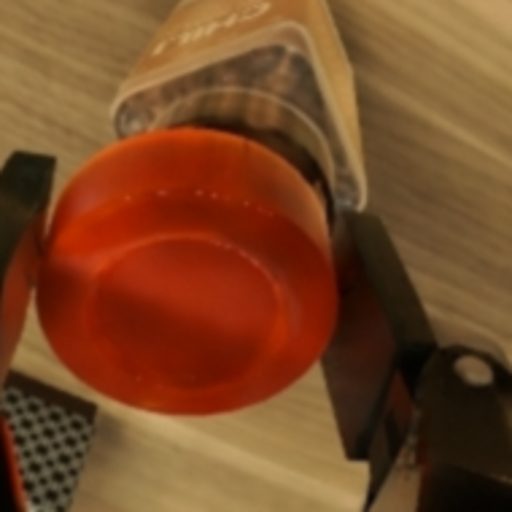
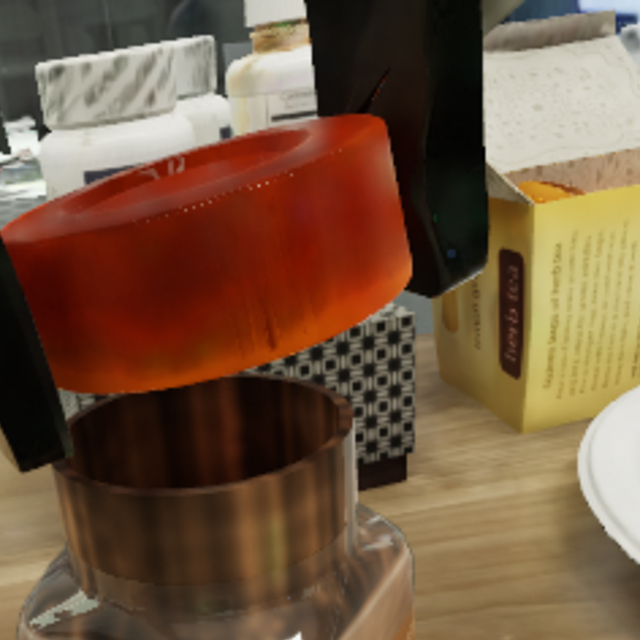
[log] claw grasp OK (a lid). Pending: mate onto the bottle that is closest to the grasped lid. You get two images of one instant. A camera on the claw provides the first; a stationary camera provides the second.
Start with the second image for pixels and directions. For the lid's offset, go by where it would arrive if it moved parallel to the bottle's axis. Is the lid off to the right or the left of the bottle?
It's off to the right.
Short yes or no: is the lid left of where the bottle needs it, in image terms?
No
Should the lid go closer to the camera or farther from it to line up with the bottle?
Closer
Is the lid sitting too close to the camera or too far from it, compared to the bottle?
Too far
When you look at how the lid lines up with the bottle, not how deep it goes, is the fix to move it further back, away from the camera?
No
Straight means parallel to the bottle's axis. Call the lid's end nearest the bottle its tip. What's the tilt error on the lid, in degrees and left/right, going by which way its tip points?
8.3° right
